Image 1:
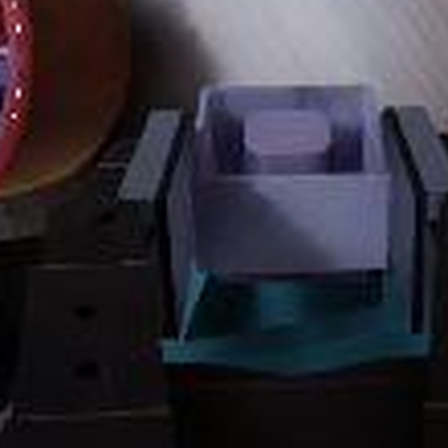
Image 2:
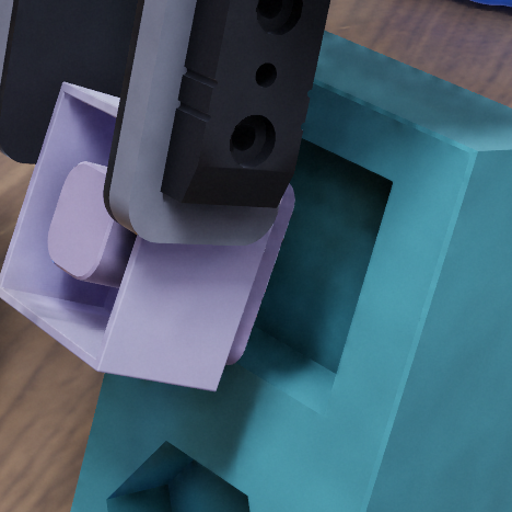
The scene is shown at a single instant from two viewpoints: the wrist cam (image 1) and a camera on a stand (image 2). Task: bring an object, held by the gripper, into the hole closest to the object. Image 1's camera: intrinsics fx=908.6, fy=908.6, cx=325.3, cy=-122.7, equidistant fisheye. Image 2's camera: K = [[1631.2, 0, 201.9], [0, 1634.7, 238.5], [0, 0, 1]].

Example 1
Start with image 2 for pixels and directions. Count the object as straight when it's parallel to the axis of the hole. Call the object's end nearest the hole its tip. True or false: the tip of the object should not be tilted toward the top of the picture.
False
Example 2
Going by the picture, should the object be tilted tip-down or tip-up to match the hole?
tip-up
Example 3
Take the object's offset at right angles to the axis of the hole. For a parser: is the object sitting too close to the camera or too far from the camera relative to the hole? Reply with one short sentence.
It is too far from the camera.
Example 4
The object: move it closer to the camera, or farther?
Closer
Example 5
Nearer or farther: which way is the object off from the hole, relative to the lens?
Farther
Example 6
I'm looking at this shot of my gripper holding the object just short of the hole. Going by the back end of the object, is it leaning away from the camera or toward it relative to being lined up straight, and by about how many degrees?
Away from the camera, 10°
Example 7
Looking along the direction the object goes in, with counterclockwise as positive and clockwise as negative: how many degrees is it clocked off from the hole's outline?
5°
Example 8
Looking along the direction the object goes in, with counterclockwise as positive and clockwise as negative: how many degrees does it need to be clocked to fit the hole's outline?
-5°
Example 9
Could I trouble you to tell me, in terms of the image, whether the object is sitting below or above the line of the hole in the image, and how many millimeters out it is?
Above, 0.6 mm
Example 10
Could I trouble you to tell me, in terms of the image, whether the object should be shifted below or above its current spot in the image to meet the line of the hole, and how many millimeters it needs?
Below, 0.6 mm
